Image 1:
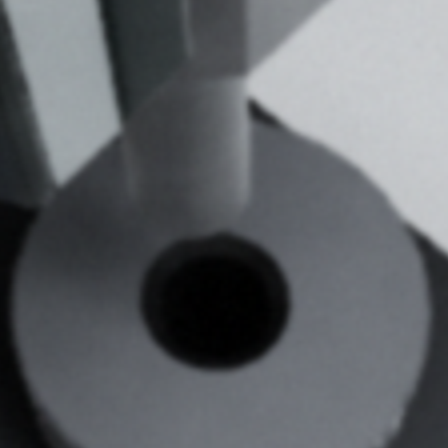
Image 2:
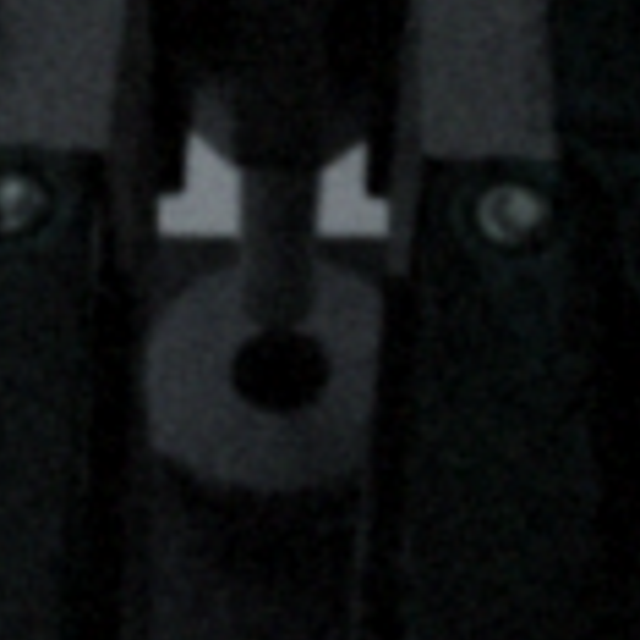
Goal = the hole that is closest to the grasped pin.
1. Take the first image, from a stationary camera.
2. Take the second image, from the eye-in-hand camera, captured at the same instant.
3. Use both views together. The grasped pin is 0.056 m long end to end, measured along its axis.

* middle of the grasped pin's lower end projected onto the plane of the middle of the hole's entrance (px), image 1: (190, 276)
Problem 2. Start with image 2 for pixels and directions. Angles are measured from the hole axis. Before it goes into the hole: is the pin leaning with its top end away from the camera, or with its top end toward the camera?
toward
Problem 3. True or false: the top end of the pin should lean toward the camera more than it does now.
False
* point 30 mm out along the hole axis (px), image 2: (276, 142)
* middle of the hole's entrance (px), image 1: (214, 300)
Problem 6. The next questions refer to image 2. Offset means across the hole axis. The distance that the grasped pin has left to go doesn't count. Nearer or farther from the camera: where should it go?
farther
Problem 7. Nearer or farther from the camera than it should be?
nearer
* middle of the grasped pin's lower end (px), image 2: (276, 304)
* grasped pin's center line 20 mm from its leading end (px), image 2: (280, 146)
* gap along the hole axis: 13 mm
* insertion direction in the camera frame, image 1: [0.18, 0.39, 0.90]
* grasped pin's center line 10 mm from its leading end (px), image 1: (181, 106)
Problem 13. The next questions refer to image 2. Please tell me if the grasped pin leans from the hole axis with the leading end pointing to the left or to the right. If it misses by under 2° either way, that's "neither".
neither
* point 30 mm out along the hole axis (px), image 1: (223, 59)
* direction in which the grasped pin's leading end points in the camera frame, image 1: [0.22, 0.39, 0.90]
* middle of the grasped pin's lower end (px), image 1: (190, 191)
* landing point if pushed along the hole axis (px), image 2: (278, 390)
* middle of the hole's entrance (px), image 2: (280, 370)
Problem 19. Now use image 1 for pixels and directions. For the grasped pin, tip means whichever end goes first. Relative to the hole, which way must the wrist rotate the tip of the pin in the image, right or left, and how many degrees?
Left, 2 degrees
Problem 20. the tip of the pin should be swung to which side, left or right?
left
